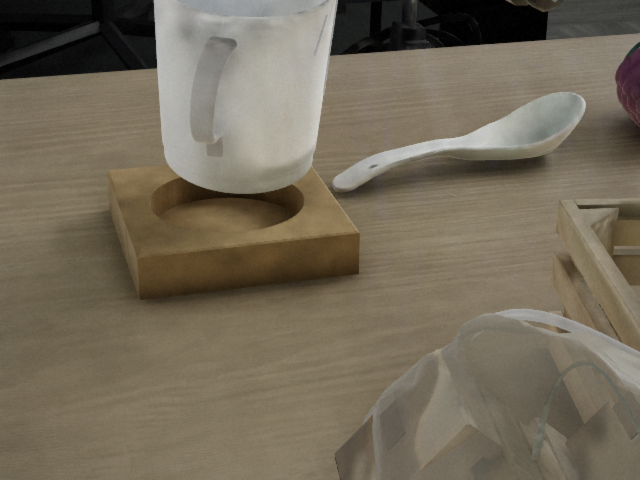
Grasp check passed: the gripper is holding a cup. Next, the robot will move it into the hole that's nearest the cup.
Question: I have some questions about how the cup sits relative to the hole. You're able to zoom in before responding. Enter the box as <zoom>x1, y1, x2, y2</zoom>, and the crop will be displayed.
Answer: <zoom>0, 0, 380, 380</zoom>
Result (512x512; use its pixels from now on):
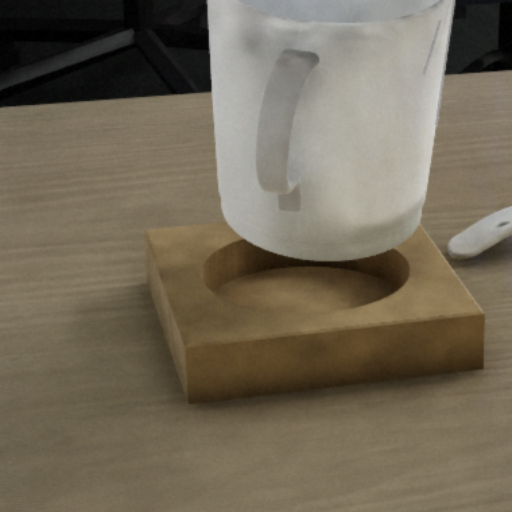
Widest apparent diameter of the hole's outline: 209 px
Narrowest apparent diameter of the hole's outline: 83 px
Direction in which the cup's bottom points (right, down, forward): [-0.07, 0.81, 0.58]
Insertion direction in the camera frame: [-0.01, 0.90, 0.43]

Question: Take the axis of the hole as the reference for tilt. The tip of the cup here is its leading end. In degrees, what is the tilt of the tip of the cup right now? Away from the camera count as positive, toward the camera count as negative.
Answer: +10.0°

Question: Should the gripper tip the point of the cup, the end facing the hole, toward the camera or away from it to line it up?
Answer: Toward the camera

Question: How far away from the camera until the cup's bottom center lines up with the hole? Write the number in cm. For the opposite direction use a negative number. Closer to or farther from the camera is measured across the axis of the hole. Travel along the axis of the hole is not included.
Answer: -0.55

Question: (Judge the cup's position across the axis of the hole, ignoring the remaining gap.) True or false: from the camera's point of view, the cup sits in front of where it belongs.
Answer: False
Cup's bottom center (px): [321, 207]
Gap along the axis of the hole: 1.93 cm
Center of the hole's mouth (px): [305, 269]

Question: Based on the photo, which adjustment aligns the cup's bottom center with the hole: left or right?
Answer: Left

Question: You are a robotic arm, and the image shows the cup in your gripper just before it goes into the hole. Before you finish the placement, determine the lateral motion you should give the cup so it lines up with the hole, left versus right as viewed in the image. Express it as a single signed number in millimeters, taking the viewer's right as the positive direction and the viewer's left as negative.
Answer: -5.5 mm
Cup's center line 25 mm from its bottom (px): [324, 140]
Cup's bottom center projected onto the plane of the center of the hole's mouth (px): [322, 262]
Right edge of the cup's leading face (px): [421, 210]

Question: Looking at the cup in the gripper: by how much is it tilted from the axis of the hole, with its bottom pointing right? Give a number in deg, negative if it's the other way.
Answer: -3.0
